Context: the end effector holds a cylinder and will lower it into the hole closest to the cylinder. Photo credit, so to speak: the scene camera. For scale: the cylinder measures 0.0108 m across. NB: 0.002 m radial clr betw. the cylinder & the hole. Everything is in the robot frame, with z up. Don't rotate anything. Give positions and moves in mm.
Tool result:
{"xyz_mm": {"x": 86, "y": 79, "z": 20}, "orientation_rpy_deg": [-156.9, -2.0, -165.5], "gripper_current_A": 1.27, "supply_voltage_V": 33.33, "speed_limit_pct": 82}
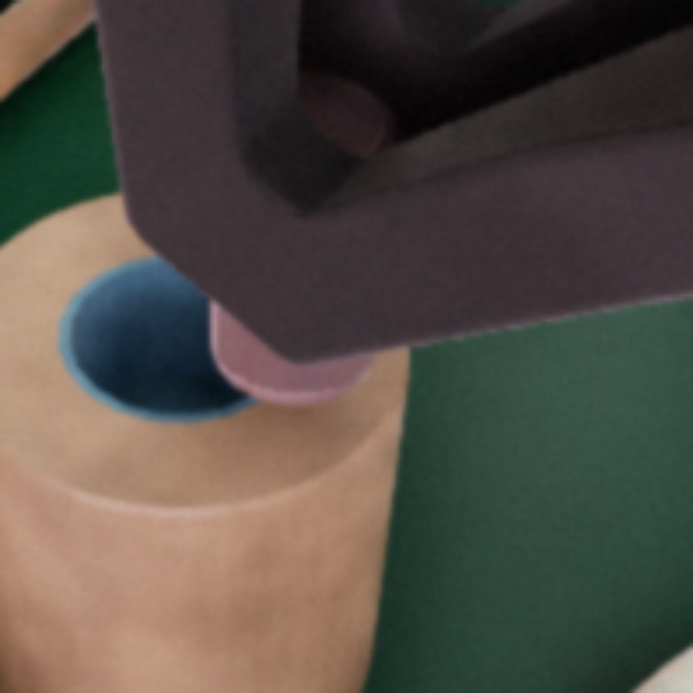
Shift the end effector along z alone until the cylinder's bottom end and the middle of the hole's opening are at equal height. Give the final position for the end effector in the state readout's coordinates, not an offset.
{"x": 86, "y": 79, "z": 16}
